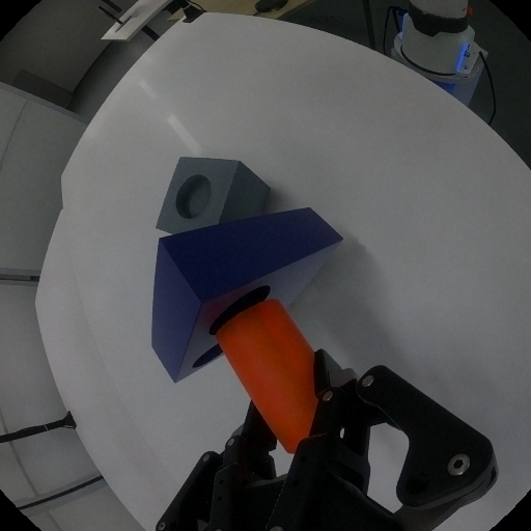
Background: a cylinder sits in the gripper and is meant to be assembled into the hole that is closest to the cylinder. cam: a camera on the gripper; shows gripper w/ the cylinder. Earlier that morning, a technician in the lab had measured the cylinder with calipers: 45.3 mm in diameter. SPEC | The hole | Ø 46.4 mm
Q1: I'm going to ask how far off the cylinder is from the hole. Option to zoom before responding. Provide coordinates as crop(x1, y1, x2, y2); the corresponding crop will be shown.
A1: crop(170, 260, 390, 480)
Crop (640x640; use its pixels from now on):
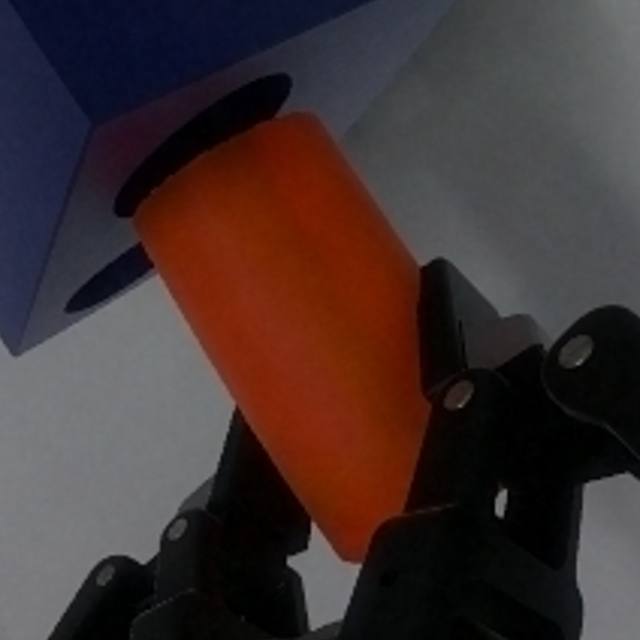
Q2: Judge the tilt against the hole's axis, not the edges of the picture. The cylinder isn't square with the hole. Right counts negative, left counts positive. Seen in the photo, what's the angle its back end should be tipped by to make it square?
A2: -7°
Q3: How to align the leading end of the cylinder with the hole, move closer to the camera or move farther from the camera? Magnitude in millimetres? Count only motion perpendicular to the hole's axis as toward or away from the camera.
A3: Hard to tell from this view: probably between 11.0 mm closer and 0.0 mm. A closer look or another angle would help.
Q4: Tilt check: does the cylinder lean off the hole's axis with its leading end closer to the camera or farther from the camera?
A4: farther
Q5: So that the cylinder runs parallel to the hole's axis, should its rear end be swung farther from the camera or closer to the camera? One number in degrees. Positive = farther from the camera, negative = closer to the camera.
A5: +3
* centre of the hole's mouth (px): (205, 149)
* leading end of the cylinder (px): (227, 174)
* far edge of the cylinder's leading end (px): (241, 193)
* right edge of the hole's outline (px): (292, 80)
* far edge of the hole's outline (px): (220, 168)
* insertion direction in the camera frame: [-0.63, -0.70, 0.33]
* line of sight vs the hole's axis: 76°
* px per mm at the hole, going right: 4.8
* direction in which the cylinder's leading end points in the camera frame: [-0.52, -0.76, 0.40]
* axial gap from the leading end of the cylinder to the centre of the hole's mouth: 6.2 mm
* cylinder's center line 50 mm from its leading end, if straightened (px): (382, 357)
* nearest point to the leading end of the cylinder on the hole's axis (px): (224, 172)
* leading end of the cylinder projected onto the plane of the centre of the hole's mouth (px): (209, 151)
